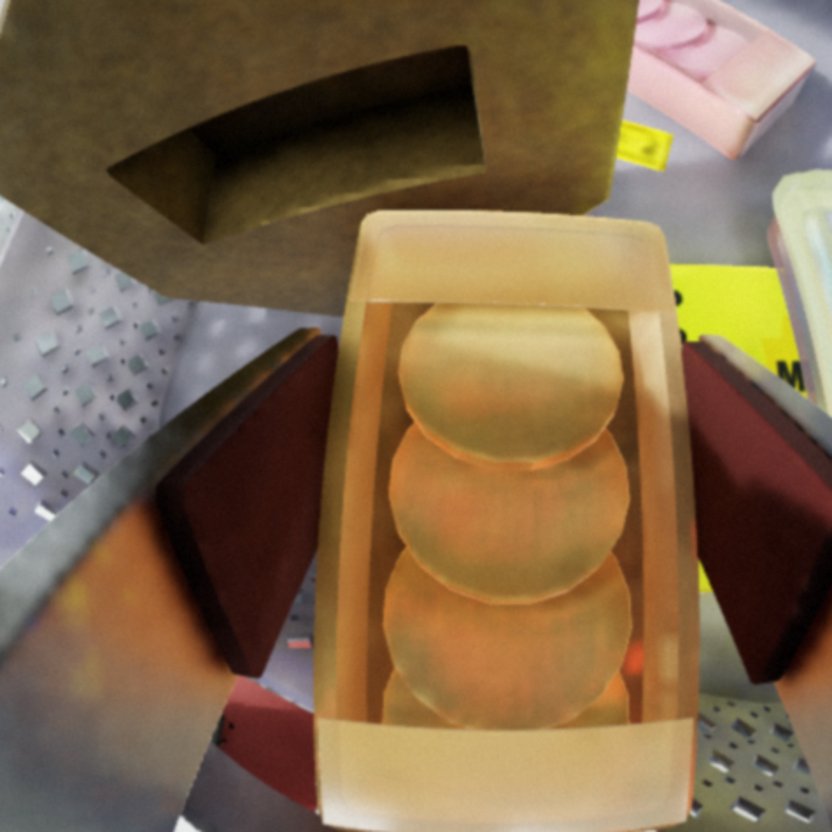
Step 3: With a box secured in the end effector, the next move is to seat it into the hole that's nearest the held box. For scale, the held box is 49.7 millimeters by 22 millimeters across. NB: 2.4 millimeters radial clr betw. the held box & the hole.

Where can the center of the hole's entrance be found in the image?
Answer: (297, 159)

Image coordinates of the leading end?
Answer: (511, 249)

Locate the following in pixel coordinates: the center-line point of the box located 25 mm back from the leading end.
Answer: (509, 379)

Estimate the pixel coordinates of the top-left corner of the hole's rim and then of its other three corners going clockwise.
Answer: (103, 170), (467, 43), (491, 171), (199, 246)

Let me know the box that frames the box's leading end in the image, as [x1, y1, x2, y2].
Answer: [365, 208, 660, 288]

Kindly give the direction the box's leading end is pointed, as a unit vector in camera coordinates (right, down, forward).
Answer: [0.01, -0.95, 0.32]

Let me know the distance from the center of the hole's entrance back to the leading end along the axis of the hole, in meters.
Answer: 0.007

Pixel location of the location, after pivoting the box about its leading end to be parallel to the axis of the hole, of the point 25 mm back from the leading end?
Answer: (533, 384)

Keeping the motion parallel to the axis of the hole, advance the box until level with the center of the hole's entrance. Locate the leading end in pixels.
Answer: (505, 216)

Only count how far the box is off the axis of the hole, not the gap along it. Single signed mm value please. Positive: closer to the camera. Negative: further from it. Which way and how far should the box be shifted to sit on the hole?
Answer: 21

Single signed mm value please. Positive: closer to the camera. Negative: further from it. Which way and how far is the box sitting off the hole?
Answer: -21

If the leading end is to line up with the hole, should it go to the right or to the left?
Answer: left

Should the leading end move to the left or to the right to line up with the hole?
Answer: left

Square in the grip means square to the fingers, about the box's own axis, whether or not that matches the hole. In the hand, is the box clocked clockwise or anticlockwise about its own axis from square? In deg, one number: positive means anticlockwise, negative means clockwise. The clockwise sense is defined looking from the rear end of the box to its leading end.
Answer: -2

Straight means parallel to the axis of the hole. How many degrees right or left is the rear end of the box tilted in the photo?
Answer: 9° left.

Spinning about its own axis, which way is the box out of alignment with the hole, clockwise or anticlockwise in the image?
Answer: It's out clockwise.

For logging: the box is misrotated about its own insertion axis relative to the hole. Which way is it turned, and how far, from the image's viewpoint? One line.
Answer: clockwise 8 degrees

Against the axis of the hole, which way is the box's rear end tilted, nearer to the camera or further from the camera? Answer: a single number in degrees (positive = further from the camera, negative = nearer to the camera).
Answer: -6

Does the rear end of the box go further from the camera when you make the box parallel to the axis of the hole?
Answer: yes

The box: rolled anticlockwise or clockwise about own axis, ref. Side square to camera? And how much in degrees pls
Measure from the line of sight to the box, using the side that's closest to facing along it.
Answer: 3° clockwise
